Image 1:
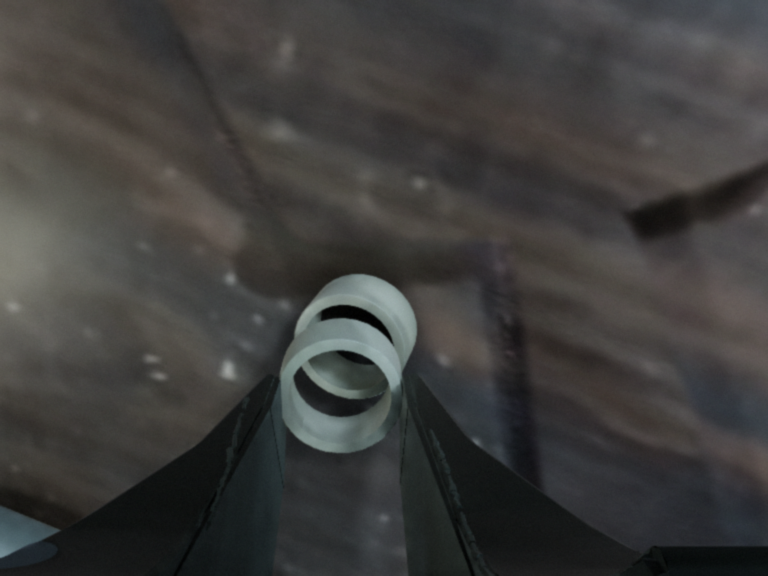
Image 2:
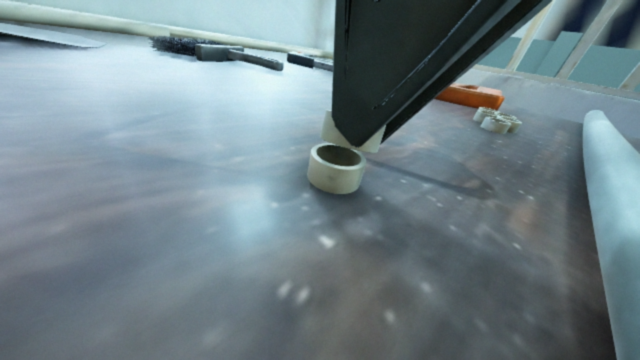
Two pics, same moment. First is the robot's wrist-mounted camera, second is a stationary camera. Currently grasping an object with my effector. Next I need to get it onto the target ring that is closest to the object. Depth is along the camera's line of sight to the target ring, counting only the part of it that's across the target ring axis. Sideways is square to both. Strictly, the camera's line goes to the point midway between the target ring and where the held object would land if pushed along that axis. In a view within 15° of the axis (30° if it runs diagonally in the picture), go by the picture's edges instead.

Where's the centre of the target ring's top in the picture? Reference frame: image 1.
(348, 348)
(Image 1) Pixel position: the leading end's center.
(341, 373)
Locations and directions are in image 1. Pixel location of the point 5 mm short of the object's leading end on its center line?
(340, 385)
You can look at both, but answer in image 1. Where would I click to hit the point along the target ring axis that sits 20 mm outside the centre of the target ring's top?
(314, 401)
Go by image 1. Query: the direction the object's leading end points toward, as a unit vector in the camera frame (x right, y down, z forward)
[-0.02, -0.32, 0.95]
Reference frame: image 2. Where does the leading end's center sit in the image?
(348, 144)
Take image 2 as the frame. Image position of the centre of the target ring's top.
(338, 154)
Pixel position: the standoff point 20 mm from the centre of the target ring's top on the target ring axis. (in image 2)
(351, 100)
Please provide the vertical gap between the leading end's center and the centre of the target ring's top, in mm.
5.1 mm
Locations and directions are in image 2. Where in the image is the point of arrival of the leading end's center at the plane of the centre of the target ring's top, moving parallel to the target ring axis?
(344, 157)
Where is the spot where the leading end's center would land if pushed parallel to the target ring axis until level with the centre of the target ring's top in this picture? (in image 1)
(349, 360)
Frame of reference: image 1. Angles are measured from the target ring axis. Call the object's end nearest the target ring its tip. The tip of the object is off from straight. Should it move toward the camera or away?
toward
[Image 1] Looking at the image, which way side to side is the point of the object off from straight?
Left
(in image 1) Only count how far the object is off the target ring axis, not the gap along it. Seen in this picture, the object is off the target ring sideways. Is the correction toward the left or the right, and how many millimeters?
Toward the left, 1.3 mm
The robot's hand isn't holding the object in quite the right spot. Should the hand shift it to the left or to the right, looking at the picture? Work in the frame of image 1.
It should shift it to the left.
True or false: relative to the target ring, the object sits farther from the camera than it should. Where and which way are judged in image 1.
True
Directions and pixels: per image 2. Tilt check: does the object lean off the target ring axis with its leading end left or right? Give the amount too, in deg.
left, 2 degrees
